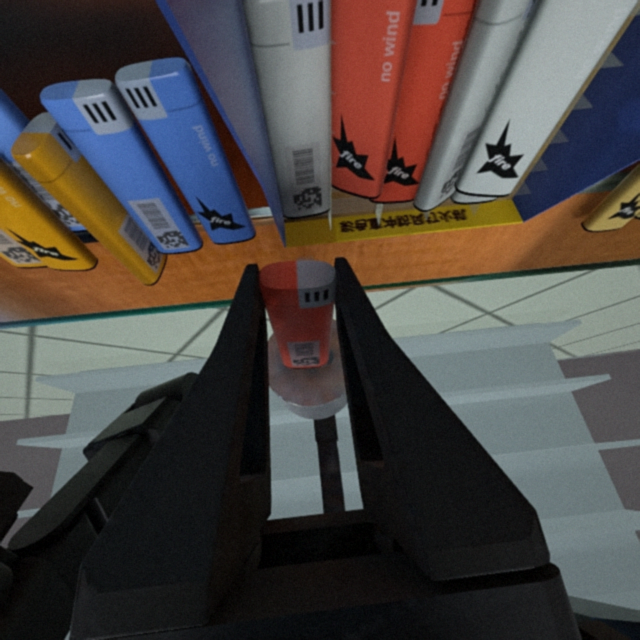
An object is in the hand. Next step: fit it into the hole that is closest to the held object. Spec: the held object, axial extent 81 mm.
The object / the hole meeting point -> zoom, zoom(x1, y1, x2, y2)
zoom(220, 250, 350, 380)
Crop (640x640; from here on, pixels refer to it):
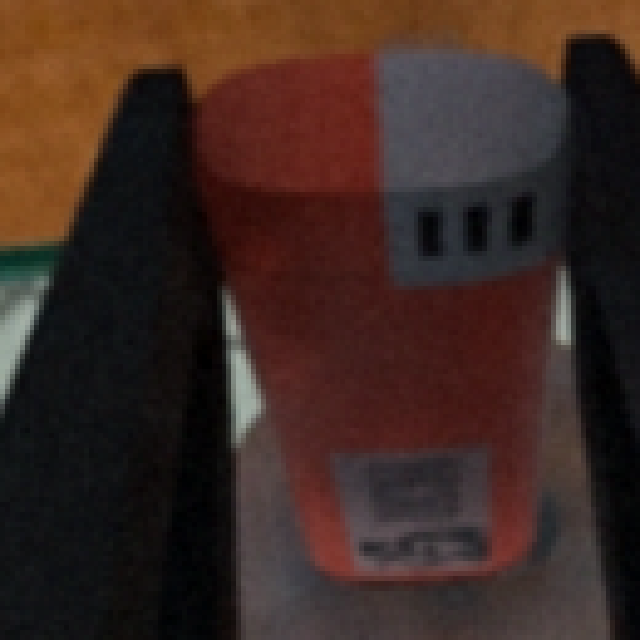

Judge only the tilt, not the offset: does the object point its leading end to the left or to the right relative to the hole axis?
Left

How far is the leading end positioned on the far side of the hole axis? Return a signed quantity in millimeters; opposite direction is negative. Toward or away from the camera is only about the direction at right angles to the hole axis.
-2.0

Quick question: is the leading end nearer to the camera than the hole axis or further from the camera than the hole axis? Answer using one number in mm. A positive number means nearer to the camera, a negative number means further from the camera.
2.0

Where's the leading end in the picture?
(421, 535)

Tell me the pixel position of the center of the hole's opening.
(446, 528)

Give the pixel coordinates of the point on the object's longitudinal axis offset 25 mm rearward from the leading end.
(413, 450)

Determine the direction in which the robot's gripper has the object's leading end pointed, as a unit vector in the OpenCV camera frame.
[-0.01, 0.44, 0.90]

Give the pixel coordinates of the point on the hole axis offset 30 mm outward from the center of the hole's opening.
(423, 429)

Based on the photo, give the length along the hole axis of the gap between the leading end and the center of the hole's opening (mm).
5.6

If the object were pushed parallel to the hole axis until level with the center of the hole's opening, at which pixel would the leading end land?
(425, 551)
